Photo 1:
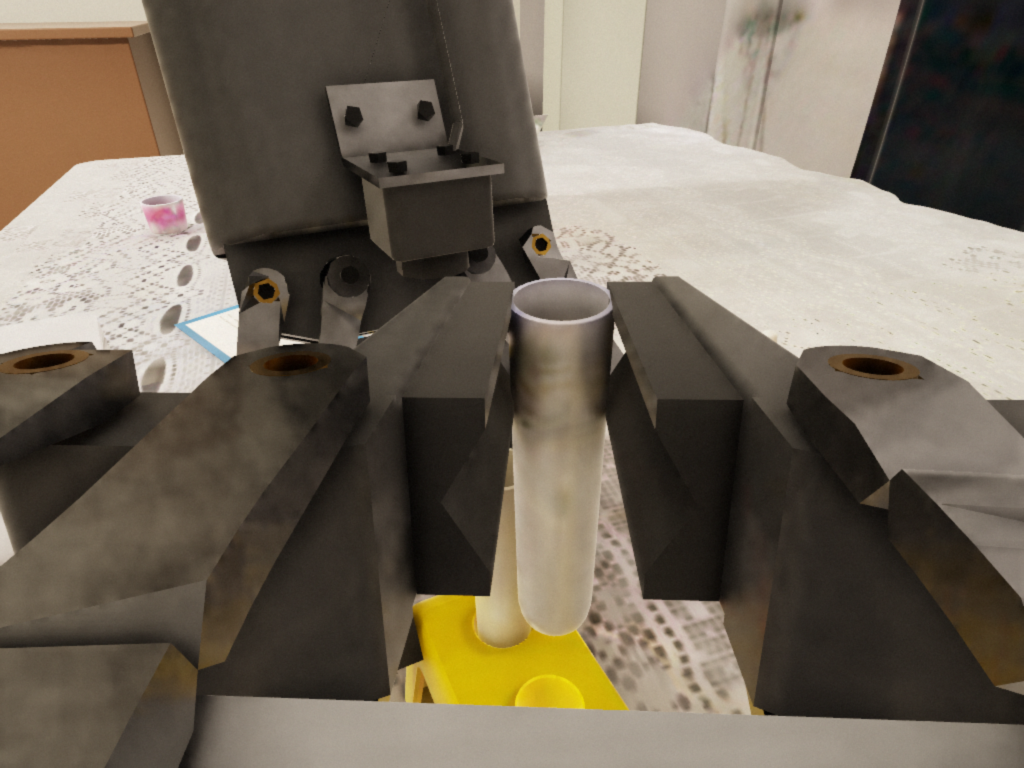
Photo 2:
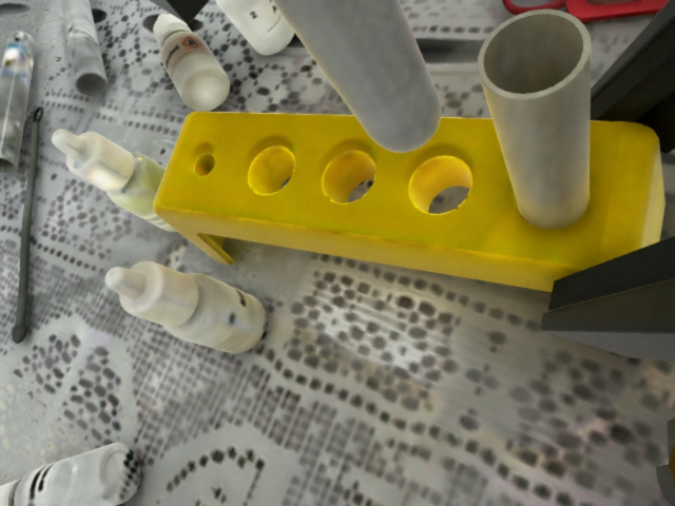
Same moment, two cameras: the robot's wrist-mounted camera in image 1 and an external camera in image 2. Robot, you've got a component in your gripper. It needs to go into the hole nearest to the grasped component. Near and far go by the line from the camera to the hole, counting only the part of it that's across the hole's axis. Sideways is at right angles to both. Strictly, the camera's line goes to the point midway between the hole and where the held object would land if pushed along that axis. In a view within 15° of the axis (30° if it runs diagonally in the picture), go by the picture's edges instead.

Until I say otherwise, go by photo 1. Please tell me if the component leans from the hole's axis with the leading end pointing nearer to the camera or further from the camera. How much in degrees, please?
1° further
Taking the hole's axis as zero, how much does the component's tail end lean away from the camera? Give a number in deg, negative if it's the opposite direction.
-1
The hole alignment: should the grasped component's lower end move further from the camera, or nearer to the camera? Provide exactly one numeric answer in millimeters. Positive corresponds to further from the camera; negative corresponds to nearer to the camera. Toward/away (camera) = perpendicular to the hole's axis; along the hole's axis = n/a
-2.3
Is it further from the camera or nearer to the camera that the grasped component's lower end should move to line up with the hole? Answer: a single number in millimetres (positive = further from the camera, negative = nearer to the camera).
-2.3
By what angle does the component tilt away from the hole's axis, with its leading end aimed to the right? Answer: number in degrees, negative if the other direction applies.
1
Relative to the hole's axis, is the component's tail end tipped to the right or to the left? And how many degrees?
1° left
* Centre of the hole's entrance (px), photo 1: [549, 706]
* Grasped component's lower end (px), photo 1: [554, 614]
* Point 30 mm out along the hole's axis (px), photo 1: [553, 624]
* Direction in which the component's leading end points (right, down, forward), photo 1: [0.02, 0.84, 0.54]
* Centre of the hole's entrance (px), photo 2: [439, 184]
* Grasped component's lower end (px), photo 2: [410, 128]
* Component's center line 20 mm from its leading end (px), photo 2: [376, 67]
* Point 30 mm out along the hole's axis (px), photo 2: [404, 123]
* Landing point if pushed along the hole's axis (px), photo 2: [445, 189]
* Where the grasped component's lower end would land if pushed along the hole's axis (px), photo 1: [550, 697]
